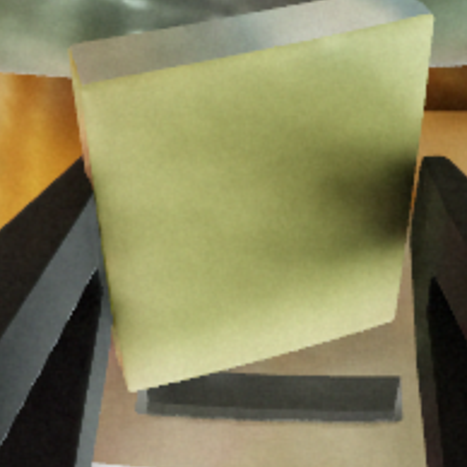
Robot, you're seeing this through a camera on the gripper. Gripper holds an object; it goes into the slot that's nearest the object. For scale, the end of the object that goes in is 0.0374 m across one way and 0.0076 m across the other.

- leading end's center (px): (257, 341)
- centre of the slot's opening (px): (269, 397)
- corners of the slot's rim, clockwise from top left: (142, 367), (400, 375), (403, 423), (133, 413)
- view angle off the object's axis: 38°
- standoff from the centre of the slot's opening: 15.7 mm
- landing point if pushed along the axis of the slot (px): (258, 402)
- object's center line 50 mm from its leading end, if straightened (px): (255, 45)
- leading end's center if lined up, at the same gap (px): (270, 336)
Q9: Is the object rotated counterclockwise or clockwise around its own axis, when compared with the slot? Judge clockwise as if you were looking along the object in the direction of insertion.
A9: counterclockwise
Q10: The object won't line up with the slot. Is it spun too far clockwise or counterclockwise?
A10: It's spun 23° too far counterclockwise.
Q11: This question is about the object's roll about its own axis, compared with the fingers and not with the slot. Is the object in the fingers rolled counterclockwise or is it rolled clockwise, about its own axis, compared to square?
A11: counterclockwise
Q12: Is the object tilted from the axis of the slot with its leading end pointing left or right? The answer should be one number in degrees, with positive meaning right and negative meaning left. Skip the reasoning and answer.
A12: 0
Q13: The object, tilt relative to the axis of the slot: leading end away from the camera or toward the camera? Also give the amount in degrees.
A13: toward, 1°
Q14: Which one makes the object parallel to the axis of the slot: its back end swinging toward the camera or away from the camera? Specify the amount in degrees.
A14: toward, 1°
